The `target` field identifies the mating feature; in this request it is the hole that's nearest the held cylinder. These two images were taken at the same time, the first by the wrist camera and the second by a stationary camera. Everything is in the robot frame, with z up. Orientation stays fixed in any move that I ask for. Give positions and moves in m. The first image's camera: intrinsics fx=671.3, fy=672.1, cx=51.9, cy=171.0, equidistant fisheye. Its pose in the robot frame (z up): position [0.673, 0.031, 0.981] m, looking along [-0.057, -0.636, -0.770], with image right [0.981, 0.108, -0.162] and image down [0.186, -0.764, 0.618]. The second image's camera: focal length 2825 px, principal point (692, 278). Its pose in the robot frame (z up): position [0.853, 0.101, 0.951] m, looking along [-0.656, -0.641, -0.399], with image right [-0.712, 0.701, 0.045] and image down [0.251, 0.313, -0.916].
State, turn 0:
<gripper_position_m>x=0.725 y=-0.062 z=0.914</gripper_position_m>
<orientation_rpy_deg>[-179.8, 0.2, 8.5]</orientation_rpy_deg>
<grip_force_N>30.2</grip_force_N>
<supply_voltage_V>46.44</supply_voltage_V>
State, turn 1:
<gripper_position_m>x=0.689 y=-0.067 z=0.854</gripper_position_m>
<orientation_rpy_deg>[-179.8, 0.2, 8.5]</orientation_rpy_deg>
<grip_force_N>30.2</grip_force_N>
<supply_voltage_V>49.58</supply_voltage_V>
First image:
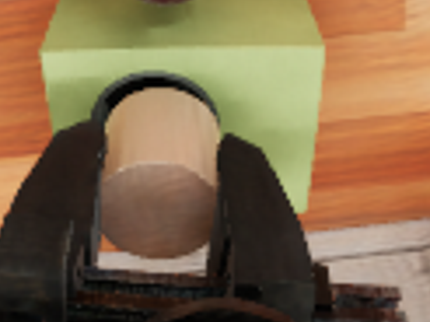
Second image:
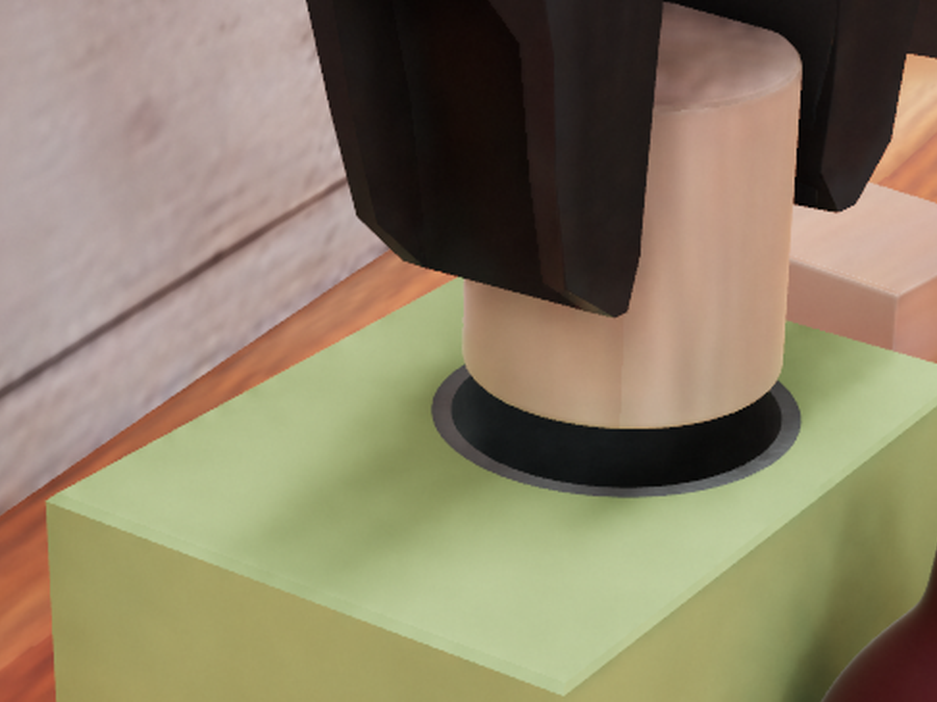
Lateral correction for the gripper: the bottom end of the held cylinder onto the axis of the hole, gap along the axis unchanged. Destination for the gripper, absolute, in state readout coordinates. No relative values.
x=0.687 y=-0.069 z=0.854
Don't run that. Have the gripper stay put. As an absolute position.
x=0.689 y=-0.067 z=0.854
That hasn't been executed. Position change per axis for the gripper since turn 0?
x=-0.036 y=-0.005 z=-0.060
